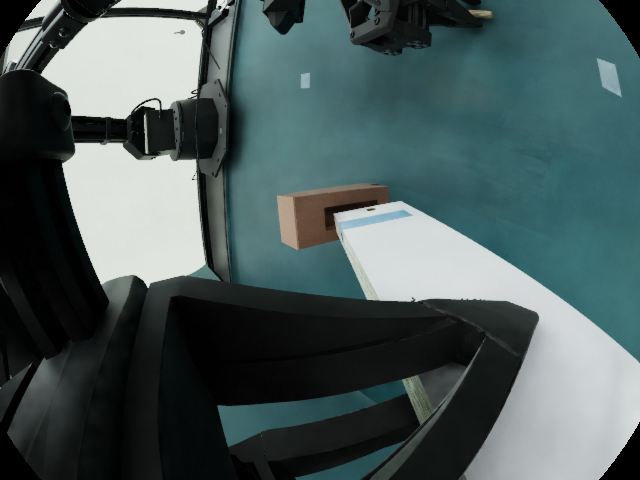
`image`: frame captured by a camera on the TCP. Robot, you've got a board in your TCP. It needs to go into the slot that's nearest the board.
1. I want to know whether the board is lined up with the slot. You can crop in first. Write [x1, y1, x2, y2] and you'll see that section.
[250, 70, 540, 360]
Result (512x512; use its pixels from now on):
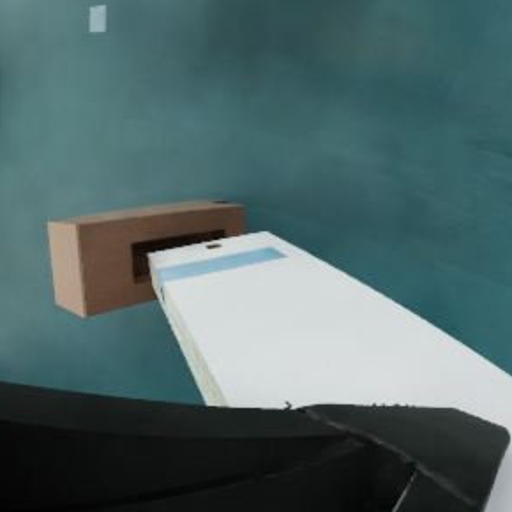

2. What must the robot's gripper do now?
Tilt the board's back end 11° toward the top of the picture and 26° to the far side, pivoting on its leading end. Twist it 8° clockwise, as seen from its back end. Then push it straight in.

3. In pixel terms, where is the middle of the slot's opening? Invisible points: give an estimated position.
(182, 254)

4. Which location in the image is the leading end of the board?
(210, 258)

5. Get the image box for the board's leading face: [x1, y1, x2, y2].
[147, 231, 268, 287]

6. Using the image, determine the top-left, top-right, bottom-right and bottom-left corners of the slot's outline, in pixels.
(131, 243), (225, 228), (225, 264), (133, 284)

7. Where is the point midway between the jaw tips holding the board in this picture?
(437, 487)

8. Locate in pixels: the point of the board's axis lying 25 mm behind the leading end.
(227, 274)

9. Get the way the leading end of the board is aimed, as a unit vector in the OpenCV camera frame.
[-0.08, -0.33, 0.94]

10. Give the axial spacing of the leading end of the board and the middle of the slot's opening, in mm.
17.8

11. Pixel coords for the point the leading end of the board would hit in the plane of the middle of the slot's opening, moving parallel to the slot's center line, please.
(184, 253)
